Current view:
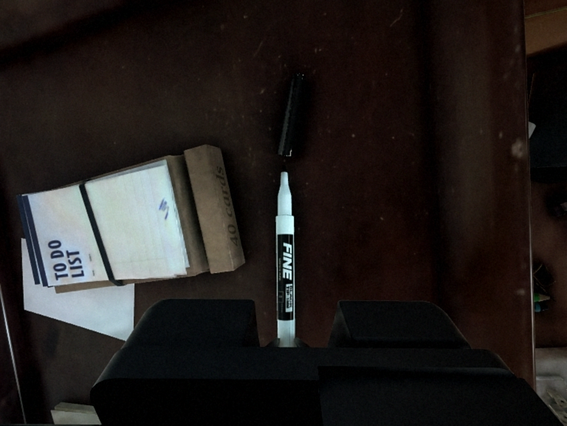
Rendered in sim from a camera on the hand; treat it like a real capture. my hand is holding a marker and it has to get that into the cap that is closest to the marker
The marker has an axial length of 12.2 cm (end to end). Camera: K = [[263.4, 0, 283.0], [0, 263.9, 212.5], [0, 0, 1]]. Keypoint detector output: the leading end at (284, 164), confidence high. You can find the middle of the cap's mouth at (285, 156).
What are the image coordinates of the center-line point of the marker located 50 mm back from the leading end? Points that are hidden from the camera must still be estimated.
(285, 243)
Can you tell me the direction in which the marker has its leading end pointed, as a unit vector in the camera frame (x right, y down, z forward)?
[-0.01, -0.99, 0.17]
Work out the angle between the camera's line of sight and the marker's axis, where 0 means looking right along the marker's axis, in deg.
70 deg
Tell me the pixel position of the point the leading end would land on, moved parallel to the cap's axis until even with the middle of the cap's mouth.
(285, 156)
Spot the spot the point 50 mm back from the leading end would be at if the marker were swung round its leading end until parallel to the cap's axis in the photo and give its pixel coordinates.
(270, 239)
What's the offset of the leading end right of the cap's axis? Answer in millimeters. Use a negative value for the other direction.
0.4
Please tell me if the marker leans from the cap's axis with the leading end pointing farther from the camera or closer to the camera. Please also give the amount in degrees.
Hard to tell from this view: somewhere between 3 deg closer and 30 deg farther. A closer look or another angle would help.
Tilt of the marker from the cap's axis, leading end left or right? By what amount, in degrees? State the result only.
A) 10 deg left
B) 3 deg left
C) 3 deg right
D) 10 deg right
A
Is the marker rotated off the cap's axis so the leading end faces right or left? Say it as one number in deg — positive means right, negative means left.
-10
